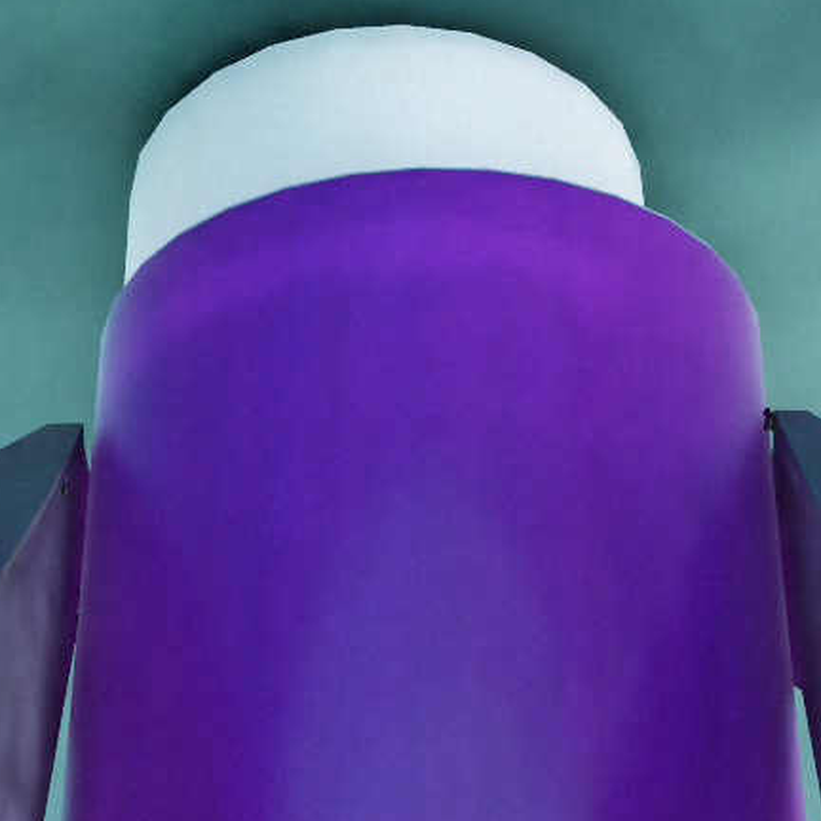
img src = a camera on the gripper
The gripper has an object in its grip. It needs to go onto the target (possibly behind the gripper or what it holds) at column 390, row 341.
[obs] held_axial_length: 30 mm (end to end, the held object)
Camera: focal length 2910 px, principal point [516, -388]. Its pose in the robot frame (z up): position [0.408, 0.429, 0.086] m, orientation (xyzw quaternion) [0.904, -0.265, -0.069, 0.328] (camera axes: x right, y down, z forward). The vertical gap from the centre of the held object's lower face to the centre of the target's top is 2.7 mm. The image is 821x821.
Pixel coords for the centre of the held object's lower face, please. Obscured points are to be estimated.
[432, 350]
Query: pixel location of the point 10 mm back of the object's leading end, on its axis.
[433, 576]
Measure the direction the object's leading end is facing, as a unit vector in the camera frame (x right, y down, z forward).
[-0.03, -0.71, 0.71]
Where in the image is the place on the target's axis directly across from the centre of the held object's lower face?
[392, 395]
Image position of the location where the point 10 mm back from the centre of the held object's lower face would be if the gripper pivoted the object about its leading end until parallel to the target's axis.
[439, 562]
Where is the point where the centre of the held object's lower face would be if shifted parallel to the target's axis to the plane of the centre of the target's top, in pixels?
[430, 297]
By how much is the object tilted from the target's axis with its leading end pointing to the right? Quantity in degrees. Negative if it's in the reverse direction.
1
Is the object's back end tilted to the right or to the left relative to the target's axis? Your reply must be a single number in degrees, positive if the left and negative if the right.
1
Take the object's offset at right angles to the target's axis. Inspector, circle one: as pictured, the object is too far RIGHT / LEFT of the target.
Right
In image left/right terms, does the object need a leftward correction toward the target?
Yes
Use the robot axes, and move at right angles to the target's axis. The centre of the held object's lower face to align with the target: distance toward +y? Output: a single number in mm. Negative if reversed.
-1.6
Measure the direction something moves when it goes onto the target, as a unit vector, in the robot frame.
[0.00, 0.00, -1.00]
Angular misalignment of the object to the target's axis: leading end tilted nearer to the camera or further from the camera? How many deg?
6 degrees nearer
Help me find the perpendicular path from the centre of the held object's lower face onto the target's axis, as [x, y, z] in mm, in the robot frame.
[-3.0, -1.6, 0.0]
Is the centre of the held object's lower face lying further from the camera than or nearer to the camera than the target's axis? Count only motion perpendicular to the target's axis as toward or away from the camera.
Nearer
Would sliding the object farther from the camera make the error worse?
No
